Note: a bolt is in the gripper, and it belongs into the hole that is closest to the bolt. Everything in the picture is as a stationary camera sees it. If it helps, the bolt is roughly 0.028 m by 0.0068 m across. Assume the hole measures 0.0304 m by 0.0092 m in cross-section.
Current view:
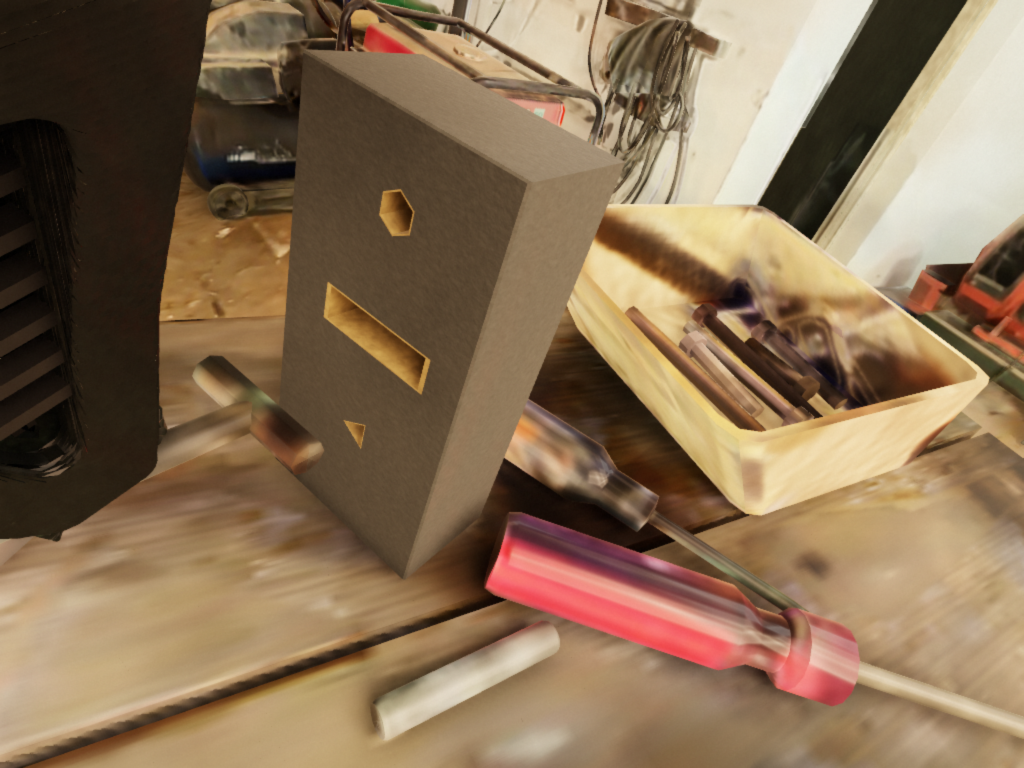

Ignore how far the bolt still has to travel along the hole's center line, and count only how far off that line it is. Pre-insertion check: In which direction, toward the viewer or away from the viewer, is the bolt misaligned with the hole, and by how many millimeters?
Toward the viewer, 7.0 mm
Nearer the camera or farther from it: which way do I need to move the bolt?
Farther from it.
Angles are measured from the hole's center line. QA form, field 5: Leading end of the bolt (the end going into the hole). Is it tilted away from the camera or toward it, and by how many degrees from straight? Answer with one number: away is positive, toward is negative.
2°
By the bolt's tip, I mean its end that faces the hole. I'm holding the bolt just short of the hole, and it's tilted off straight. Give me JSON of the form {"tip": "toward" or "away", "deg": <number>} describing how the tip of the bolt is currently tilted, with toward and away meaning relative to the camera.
{"tip": "away", "deg": 2}
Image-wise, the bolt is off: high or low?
Low
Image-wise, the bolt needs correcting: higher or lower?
Higher
